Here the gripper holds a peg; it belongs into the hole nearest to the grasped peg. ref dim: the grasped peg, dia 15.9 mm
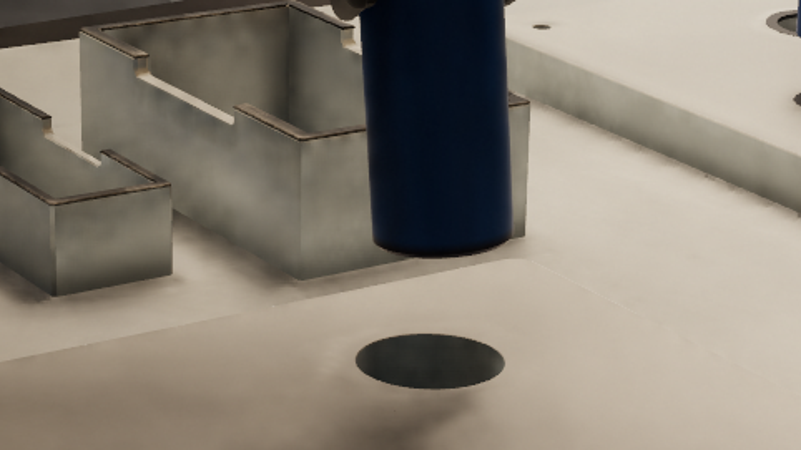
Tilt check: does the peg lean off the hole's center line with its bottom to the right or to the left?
right

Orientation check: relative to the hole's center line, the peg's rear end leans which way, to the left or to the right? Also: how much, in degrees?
4 degrees left

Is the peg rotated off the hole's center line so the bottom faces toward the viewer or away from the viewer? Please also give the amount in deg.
3 degrees toward

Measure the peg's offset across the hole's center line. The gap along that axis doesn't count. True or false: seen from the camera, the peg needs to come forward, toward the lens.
False

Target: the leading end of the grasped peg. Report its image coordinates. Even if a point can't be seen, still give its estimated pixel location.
(443, 239)

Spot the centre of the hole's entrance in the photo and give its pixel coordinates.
(430, 360)

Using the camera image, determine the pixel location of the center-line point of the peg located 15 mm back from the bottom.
(436, 109)

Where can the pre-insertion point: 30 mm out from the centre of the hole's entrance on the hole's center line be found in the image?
(436, 112)

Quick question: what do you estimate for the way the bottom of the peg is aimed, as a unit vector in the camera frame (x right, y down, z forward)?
[0.03, 0.95, 0.32]

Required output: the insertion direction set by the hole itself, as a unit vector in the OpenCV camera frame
[-0.04, 0.93, 0.37]

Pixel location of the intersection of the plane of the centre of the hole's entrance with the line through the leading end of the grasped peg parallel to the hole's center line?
(439, 376)

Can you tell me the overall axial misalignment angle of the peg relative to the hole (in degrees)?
5
